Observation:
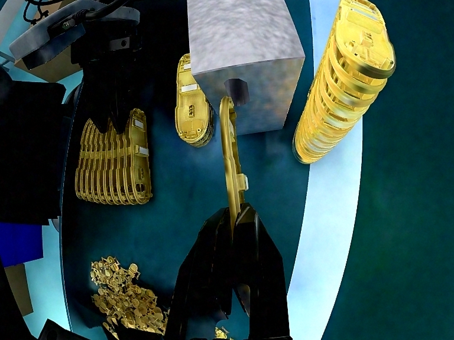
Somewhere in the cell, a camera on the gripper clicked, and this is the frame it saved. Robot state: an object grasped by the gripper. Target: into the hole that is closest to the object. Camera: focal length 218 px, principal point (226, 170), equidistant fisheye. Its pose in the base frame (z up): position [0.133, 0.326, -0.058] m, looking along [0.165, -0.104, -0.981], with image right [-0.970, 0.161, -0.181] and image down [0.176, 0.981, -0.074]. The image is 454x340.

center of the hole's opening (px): (238, 93)
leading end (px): (227, 99)
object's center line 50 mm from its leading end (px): (238, 190)
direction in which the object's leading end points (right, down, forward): [-0.11, -0.99, 0.09]
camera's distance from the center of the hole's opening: 12.2 cm
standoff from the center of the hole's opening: 2 mm
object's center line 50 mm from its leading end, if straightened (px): (239, 190)
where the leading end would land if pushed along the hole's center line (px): (226, 96)
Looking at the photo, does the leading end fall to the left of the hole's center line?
yes
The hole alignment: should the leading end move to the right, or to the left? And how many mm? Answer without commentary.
right, 7 mm
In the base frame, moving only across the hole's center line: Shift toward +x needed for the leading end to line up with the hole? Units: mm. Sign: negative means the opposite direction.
-7
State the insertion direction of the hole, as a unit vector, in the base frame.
[-0.04, -1.00, 0.00]
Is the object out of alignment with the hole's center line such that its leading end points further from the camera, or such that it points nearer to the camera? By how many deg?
nearer, 0.6°
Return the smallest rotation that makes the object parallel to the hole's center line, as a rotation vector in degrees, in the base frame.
[1, 0, 1]
